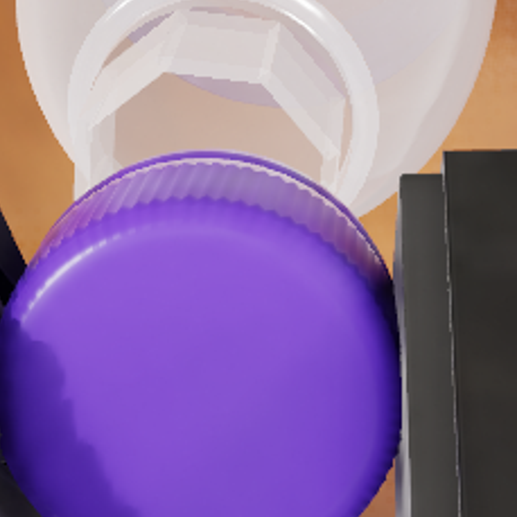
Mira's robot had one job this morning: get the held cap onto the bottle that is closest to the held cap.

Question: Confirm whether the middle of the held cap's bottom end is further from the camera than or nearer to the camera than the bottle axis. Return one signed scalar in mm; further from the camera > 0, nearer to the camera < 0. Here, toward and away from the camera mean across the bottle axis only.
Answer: 4.8

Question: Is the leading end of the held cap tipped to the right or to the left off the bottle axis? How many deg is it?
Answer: 0 deg

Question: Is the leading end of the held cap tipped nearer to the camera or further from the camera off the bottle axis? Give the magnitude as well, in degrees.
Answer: Further, 10 deg

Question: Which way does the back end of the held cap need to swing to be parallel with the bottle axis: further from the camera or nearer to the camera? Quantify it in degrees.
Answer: Further, 10 deg

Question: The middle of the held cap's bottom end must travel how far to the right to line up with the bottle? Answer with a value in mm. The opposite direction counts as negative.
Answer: -3.4

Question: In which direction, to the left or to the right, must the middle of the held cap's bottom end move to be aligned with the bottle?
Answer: Left

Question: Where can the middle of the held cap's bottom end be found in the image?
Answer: [213, 325]

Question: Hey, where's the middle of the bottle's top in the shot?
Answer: [205, 185]

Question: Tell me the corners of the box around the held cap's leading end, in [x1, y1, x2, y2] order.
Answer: [28, 146, 396, 490]

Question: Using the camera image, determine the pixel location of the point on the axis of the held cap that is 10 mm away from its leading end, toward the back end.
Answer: [203, 373]

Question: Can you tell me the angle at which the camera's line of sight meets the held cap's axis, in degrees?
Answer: 21 deg

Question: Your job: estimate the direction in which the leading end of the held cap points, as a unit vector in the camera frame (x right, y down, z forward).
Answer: [-0.01, -0.33, 0.95]

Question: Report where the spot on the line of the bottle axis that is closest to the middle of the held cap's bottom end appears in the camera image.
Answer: [183, 264]

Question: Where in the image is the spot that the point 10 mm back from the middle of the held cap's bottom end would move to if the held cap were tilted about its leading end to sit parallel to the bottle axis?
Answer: [198, 392]

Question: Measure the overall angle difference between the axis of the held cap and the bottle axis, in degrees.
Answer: 10 deg
